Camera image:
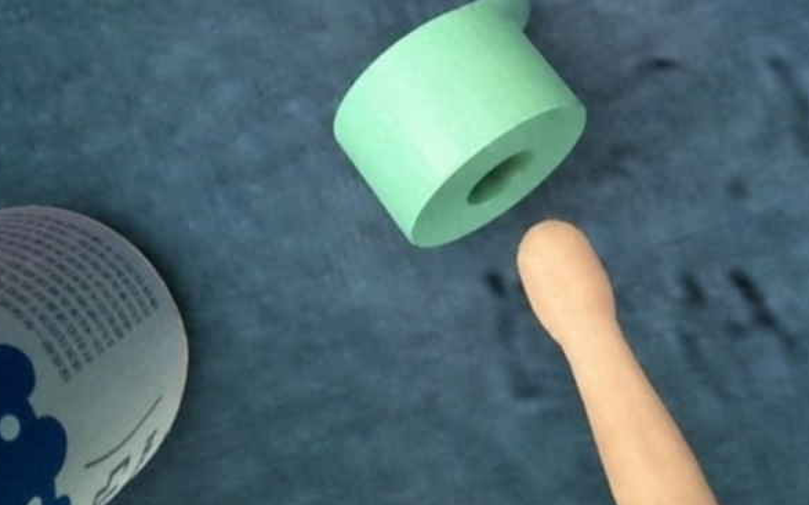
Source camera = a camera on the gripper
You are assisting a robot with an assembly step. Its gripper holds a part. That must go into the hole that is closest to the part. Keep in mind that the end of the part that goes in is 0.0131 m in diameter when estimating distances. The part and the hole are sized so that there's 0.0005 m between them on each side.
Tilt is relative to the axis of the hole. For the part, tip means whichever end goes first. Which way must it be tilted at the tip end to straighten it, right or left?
left

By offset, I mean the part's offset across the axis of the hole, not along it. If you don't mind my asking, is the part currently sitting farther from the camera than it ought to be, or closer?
closer

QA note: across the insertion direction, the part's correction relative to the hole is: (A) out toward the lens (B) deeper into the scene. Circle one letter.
B

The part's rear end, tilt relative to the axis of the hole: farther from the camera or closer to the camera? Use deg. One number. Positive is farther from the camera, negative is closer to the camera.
9

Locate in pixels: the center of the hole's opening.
(500, 178)

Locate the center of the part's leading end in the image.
(539, 224)

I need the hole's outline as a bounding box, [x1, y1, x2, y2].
[466, 150, 534, 205]

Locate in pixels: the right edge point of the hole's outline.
(533, 152)

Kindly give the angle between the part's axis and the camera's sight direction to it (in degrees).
85°

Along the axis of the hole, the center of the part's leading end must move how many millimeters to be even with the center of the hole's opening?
11 mm

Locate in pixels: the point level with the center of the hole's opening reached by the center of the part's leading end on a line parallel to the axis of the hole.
(499, 173)

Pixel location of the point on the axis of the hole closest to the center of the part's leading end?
(540, 228)
